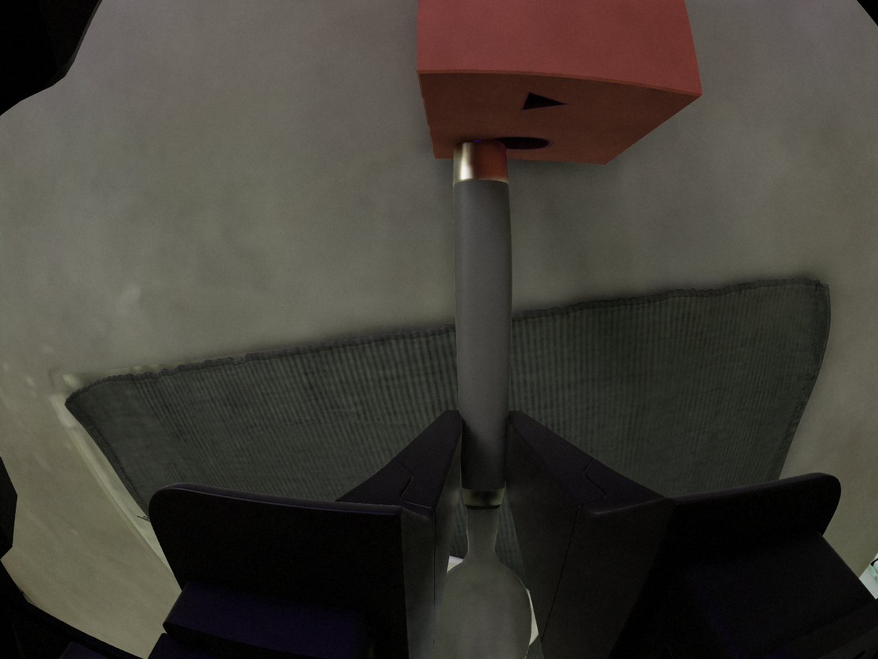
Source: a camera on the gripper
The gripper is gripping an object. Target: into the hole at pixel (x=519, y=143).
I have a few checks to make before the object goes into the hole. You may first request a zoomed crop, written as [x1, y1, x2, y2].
[360, 110, 620, 370]
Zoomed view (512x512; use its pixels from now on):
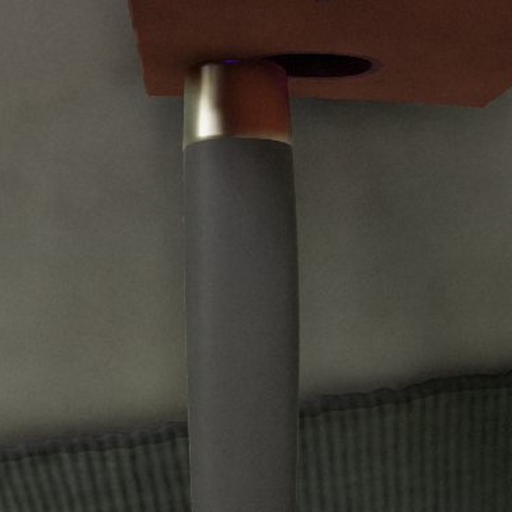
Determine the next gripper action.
Tilt the object's back end 10 deg further from the camera, pivoting on its leading end. Move the object 11.0 mm to the right. Then push it straight in.
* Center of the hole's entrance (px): [313, 65]
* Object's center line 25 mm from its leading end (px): [240, 238]
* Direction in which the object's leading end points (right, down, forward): [0.00, -1.00, 0.06]
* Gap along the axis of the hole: 0.7 mm
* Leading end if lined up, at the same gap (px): [314, 70]
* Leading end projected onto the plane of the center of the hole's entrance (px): [235, 65]
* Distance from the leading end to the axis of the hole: 11.0 mm
